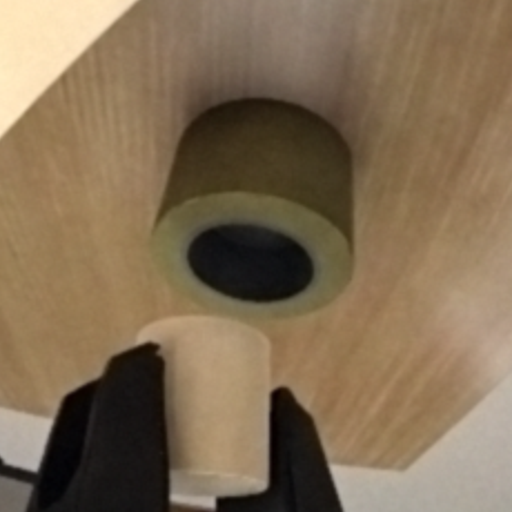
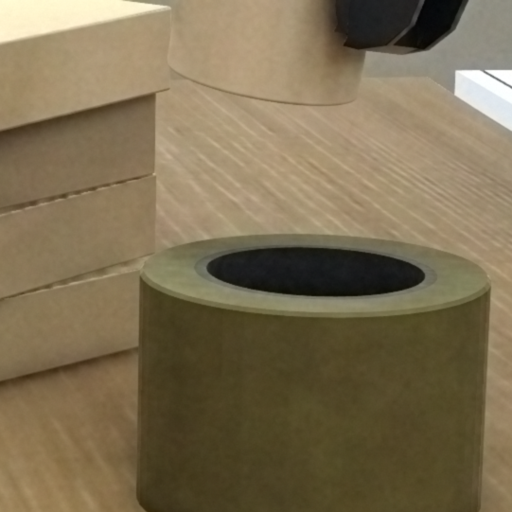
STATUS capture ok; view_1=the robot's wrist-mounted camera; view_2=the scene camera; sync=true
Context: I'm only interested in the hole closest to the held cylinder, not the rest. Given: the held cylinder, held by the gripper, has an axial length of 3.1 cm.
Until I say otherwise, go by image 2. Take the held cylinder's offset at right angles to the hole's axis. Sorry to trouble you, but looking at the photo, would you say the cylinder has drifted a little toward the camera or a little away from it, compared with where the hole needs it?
away

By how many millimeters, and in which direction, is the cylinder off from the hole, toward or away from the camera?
5.4 mm away from the camera

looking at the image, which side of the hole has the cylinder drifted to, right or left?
left

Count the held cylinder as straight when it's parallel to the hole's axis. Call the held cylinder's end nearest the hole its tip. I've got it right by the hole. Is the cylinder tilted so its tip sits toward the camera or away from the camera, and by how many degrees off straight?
Tip away from the camera, 2°

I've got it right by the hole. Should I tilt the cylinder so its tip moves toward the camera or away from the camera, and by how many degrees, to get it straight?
Tip toward the camera, 2°

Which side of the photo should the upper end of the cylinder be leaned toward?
The left.
